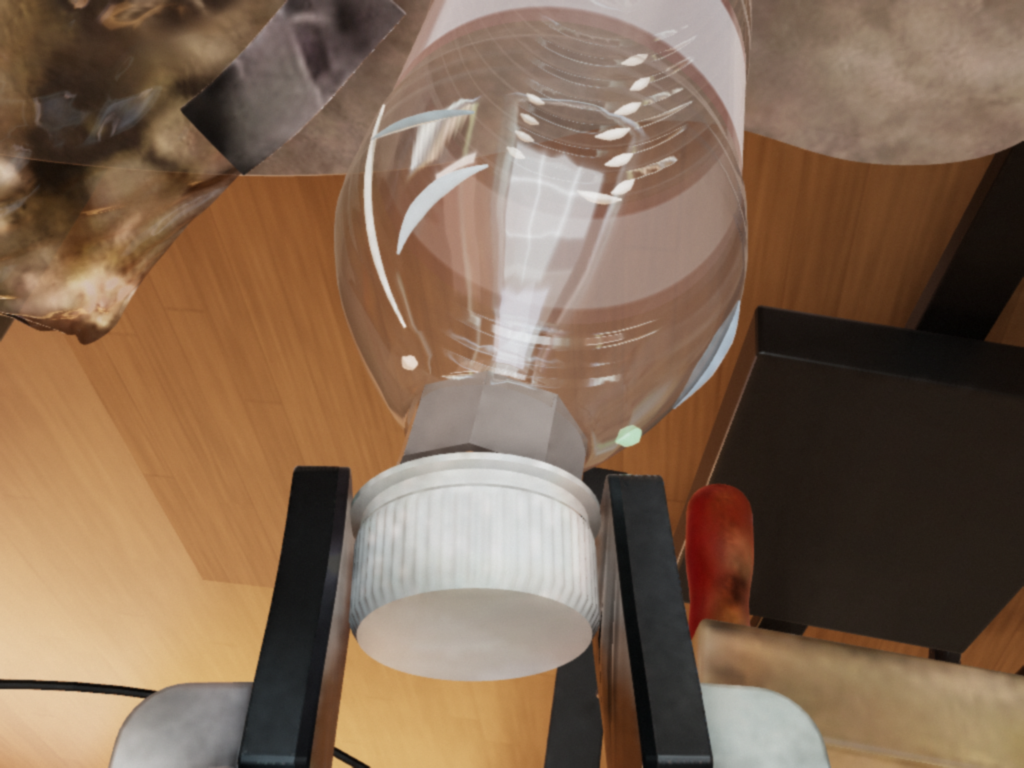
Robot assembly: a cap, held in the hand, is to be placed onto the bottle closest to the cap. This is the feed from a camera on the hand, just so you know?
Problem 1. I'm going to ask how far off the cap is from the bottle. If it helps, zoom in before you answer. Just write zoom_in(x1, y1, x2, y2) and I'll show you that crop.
zoom_in(260, 338, 690, 768)
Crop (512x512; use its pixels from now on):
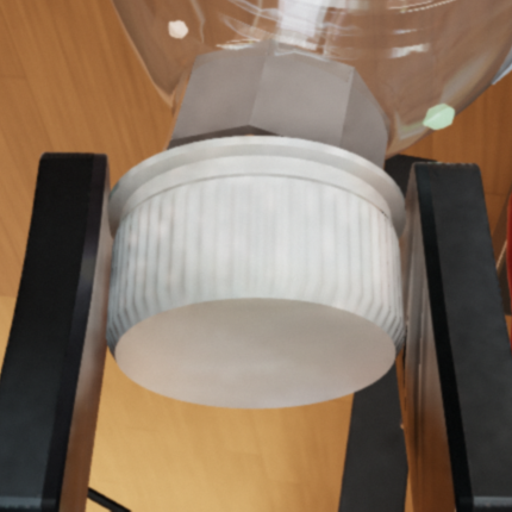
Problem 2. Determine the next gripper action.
Tilt the cap's back end 11° left and 3° to the near side, pivoting on its leading end. Shift the cap 2.9 mm to the far side. Then push it straight on.
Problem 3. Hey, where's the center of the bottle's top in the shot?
(262, 197)
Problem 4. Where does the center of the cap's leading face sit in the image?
(256, 213)
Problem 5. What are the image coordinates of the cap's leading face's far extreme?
(239, 279)
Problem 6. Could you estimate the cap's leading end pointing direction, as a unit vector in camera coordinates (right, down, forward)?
[-0.02, -0.80, 0.59]
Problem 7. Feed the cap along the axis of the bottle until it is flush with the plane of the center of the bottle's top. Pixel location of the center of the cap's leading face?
(264, 182)
